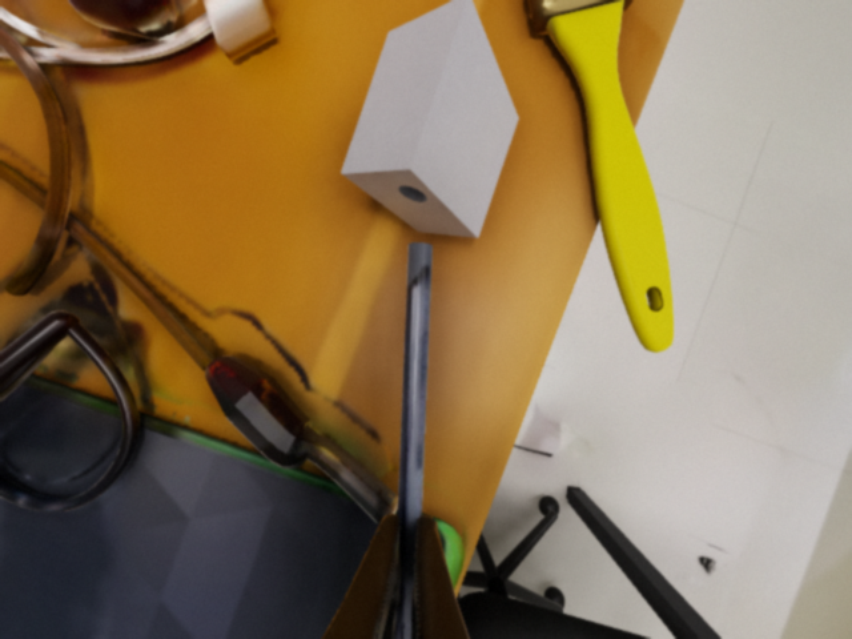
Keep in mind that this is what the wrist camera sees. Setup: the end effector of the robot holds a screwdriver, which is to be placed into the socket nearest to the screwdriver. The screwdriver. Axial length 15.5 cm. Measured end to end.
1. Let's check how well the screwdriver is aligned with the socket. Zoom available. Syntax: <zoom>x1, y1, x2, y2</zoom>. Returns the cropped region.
<zoom>330, 140, 540, 350</zoom>
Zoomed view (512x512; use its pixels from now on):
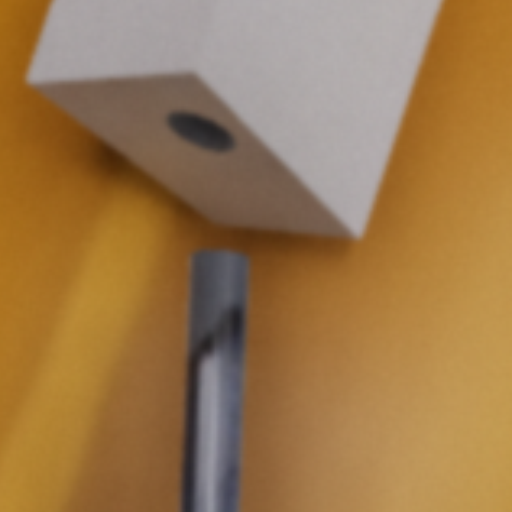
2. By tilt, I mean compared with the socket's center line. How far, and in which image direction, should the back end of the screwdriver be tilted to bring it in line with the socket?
16° to the left
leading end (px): [219, 257]
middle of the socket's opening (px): [201, 132]
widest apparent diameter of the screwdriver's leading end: 60 px
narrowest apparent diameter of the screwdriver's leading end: 15 px
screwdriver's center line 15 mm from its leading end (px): [214, 385]
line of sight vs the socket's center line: 69°
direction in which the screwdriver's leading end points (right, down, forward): [0.04, -1.00, -0.02]
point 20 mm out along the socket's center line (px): [146, 294]
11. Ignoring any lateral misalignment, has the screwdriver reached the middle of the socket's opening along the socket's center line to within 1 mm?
no
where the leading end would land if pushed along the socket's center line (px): [255, 151]
